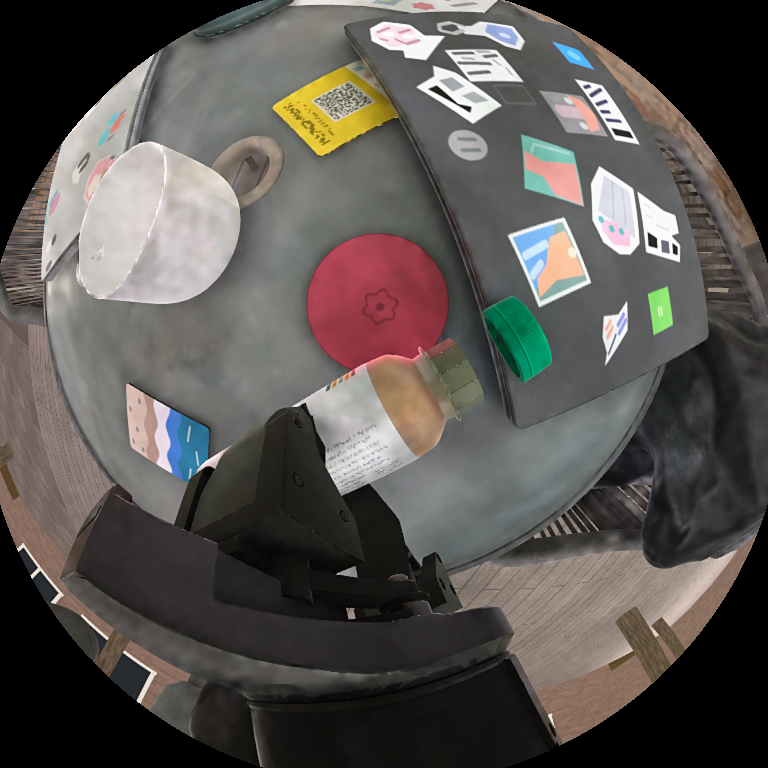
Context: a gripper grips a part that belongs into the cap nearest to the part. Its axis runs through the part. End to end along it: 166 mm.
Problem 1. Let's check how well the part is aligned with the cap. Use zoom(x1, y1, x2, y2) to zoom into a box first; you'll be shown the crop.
zoom(290, 250, 550, 510)
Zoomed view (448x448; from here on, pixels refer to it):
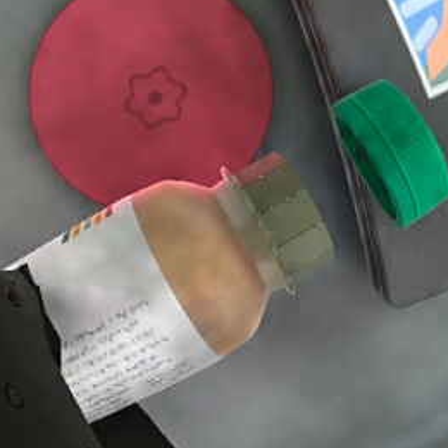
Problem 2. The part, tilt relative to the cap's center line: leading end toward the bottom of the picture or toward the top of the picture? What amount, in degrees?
0°
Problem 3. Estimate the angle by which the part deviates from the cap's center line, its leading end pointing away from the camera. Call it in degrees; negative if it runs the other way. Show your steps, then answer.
If it were straight, the part would be seen about 91° from end-on
It's seen about 81° from end-on
Its tail end leans 91 - 81 = 10° nearer to the camera, so its leading end points further from the camera
=> 10
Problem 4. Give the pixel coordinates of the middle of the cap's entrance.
(365, 167)
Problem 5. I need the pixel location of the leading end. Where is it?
(302, 205)
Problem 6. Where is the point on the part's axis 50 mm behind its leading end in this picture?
(149, 292)
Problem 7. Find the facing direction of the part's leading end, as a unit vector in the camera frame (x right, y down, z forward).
[0.86, -0.49, -0.12]
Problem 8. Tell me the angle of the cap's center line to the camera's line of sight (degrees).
82°
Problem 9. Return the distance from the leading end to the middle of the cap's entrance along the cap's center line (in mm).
21.5 mm
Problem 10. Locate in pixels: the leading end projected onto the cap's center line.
(302, 205)
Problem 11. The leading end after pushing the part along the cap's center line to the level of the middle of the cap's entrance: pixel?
(367, 167)
